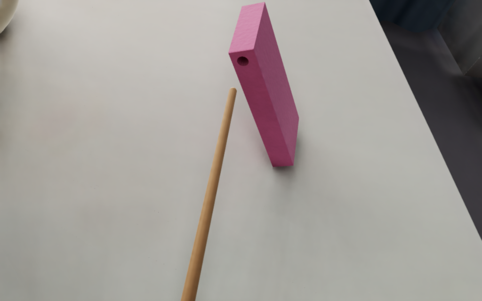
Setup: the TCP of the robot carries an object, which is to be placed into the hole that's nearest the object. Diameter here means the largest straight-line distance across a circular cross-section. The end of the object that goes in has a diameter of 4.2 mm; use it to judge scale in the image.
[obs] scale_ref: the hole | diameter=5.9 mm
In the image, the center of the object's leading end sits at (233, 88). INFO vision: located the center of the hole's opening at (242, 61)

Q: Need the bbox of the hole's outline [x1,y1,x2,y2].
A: [237, 56, 248, 65]

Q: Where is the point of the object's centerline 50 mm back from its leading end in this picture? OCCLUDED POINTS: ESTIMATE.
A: (213, 180)

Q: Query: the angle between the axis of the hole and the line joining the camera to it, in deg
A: 39°

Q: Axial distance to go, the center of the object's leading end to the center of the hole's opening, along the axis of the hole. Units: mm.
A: 16.8 mm

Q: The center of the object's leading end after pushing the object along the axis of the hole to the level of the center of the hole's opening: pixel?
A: (239, 66)

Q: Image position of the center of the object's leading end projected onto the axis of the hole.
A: (237, 83)

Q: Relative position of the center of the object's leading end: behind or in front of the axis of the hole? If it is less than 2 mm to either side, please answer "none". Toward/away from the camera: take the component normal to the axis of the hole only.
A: Behind

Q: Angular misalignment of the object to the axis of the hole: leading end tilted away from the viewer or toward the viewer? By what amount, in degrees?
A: Toward, 12°

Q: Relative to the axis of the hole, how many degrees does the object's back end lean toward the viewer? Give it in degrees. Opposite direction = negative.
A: -12

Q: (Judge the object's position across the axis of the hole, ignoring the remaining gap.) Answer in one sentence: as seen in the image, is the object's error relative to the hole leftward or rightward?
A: Its error is leftward.

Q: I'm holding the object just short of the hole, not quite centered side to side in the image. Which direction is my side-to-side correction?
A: Rightward.
